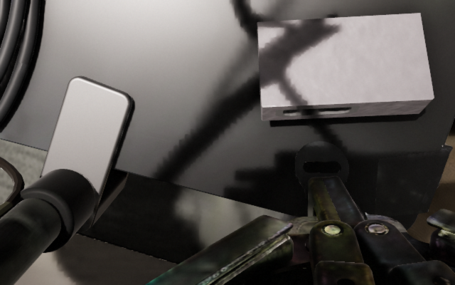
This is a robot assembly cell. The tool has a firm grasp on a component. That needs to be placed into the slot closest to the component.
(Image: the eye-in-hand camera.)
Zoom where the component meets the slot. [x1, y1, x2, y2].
[250, 70, 380, 200]
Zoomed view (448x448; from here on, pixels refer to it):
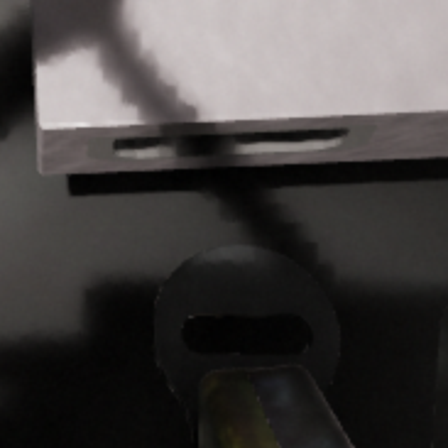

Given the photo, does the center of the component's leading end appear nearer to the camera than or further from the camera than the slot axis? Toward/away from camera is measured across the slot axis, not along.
further

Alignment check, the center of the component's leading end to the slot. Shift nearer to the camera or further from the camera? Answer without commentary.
nearer

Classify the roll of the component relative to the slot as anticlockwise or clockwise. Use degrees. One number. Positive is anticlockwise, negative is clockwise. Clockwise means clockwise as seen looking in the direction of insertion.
-8

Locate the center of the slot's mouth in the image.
(228, 144)

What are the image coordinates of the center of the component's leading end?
(237, 244)

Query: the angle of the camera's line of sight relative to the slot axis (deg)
70°

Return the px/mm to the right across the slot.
9.0

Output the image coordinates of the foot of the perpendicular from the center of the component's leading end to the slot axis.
(236, 238)

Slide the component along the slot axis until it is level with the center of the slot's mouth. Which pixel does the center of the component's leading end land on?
(229, 151)
